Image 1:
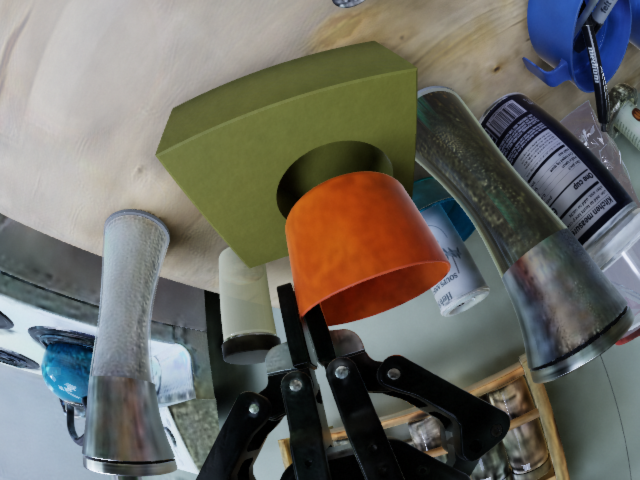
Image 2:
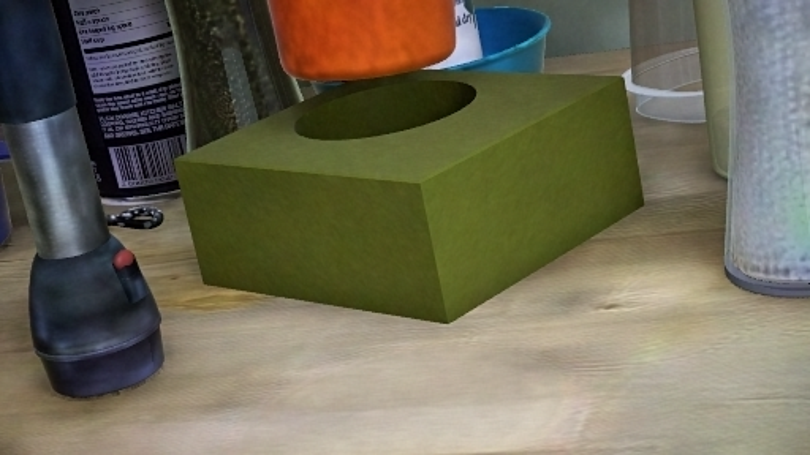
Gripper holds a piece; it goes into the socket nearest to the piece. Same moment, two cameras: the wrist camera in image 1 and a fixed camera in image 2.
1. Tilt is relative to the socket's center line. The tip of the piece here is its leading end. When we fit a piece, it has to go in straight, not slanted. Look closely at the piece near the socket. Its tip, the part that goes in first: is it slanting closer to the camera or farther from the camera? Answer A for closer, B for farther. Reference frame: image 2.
A
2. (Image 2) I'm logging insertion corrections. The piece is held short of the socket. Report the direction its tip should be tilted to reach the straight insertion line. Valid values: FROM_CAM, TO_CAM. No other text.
FROM_CAM
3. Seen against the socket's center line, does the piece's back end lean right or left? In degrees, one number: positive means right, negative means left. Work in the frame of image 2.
+4
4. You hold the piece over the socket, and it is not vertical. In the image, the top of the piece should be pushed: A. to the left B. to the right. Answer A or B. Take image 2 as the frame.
A
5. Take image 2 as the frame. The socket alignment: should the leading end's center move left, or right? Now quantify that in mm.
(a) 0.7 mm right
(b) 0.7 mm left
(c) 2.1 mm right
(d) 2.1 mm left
c
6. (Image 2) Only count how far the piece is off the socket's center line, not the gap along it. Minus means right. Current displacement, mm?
2.1 mm
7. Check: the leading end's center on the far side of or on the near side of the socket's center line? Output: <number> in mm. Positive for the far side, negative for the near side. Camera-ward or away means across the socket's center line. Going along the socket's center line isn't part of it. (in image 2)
-2.9
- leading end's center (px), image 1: (344, 210)
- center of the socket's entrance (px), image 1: (337, 191)
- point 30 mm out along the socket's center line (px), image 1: (353, 231)
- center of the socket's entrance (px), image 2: (384, 109)
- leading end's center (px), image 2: (370, 66)
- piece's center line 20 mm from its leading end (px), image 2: (363, 13)
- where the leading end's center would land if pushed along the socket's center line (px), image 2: (379, 112)
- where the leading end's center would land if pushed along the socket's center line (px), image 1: (335, 187)
